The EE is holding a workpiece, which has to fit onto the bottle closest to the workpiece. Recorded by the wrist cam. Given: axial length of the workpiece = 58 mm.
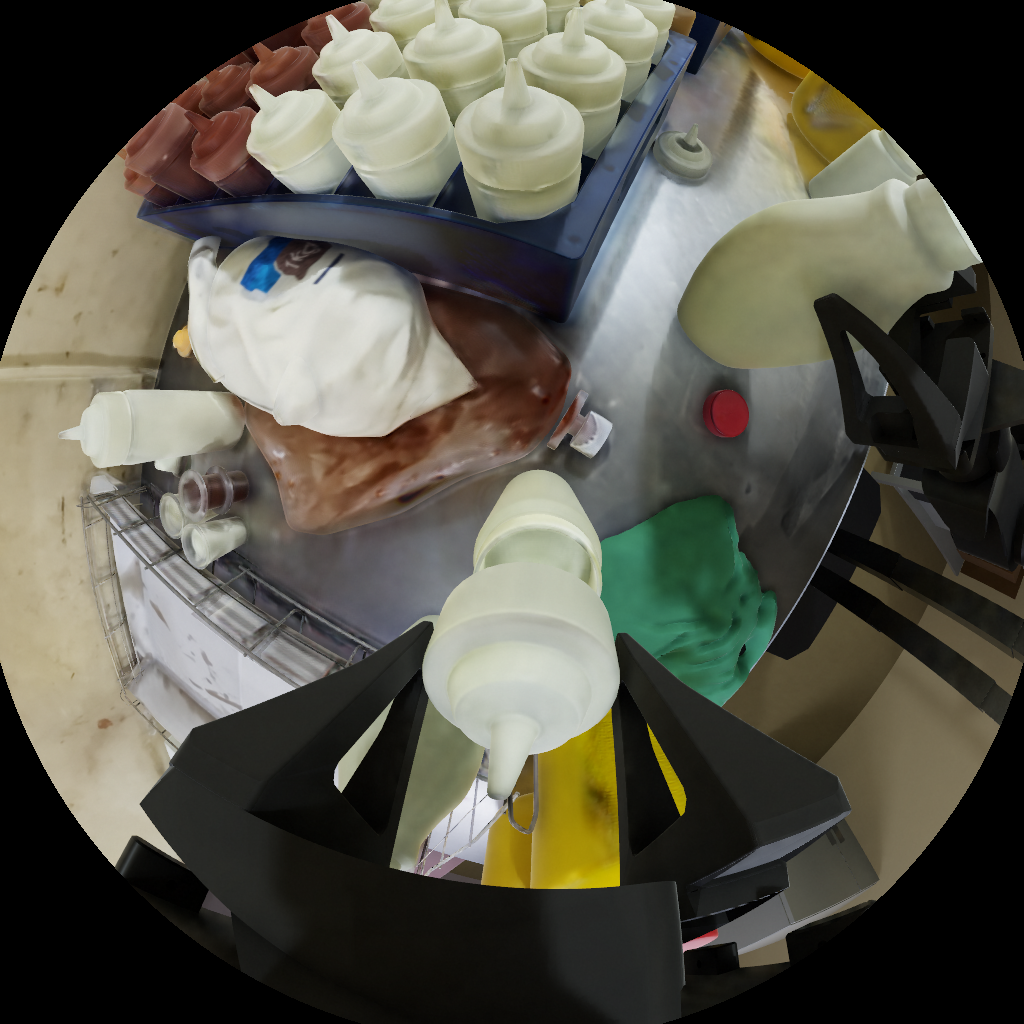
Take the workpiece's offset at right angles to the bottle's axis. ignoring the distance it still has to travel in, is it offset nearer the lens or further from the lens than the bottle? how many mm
further from the lens, 5.2 mm

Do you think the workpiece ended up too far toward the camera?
No

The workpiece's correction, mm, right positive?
3.5 mm

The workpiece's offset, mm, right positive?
-3.5 mm

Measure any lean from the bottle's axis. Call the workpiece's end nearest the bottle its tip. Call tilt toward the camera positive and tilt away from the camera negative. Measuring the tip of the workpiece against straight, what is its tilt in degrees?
+7°

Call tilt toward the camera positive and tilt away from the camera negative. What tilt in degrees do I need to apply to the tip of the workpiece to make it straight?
-7°

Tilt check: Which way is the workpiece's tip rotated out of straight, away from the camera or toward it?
The tip is rotated 7° toward the camera.
